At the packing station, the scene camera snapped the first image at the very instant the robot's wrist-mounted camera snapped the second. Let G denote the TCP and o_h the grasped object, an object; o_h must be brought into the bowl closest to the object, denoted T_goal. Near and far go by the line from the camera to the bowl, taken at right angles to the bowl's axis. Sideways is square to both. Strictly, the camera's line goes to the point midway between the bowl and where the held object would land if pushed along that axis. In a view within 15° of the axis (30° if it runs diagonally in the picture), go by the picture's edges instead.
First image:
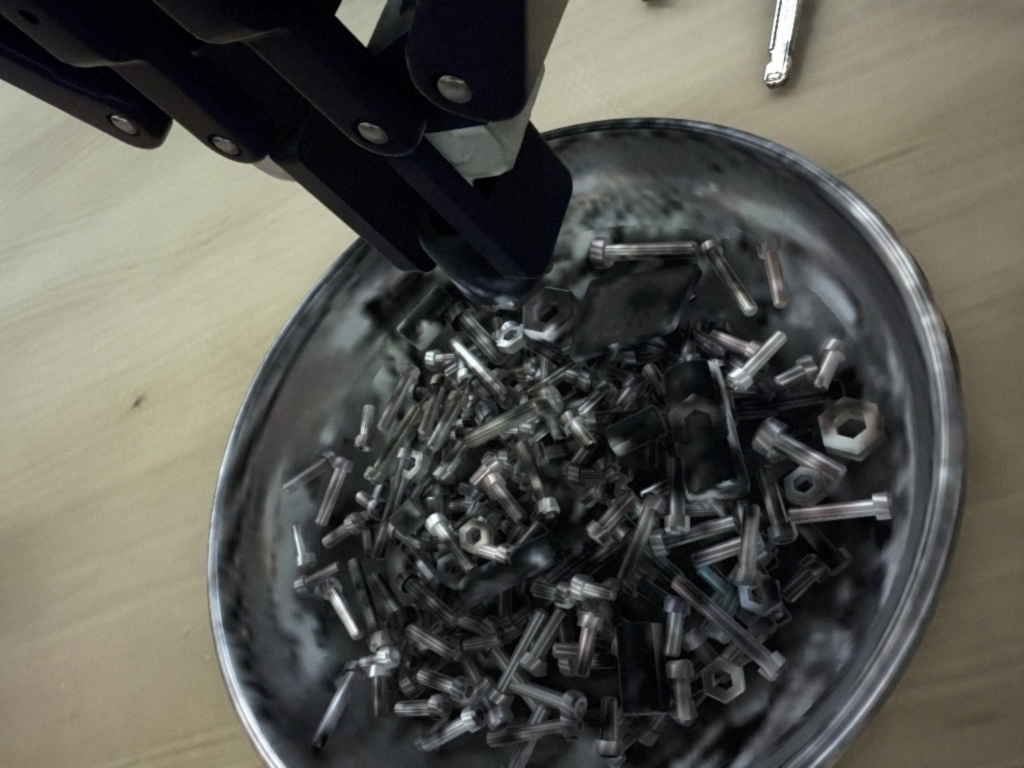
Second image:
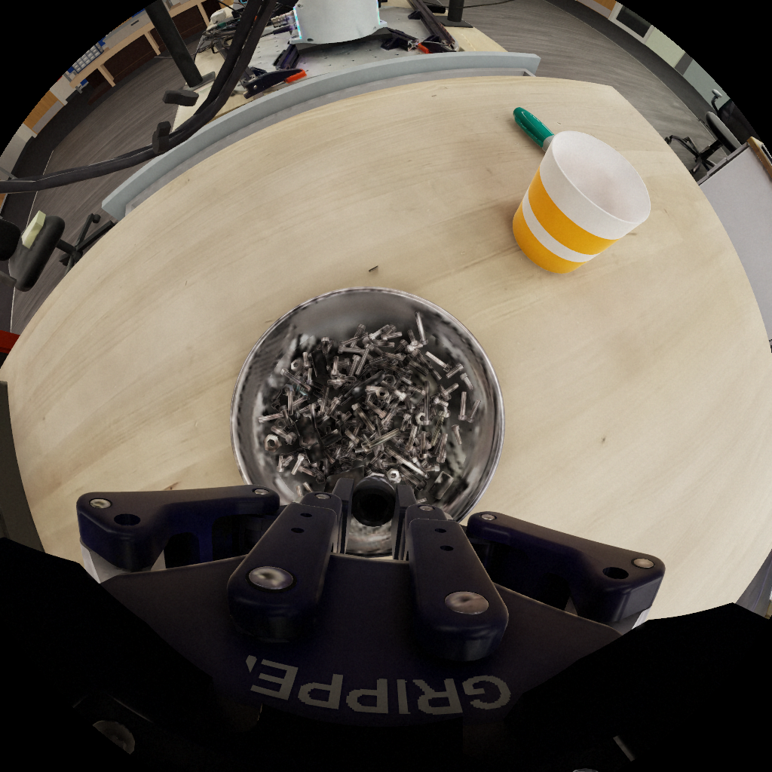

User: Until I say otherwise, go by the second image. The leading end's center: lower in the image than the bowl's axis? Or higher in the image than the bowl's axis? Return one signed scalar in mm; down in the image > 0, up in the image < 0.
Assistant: +34
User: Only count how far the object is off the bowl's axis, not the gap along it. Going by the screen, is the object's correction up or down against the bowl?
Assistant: The correction is up on the screen.
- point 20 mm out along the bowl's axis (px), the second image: (357, 426)
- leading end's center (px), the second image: (375, 495)
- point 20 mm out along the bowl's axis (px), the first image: (450, 392)
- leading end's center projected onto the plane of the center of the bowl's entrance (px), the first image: (519, 277)
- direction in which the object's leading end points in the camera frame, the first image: [0.44, 0.47, 0.76]
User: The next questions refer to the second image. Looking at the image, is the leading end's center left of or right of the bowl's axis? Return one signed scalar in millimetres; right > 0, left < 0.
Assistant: +7
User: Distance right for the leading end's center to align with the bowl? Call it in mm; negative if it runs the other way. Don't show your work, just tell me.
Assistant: -7
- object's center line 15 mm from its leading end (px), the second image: (373, 506)
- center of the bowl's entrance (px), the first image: (508, 437)
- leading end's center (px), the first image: (505, 261)
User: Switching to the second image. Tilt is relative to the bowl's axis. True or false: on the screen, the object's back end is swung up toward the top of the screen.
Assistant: False
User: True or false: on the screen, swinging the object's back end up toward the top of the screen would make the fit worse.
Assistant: False
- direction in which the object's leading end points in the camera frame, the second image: [0.02, 0.02, 1.00]
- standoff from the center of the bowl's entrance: 6 mm
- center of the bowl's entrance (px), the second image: (361, 424)
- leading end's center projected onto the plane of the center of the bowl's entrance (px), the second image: (375, 492)
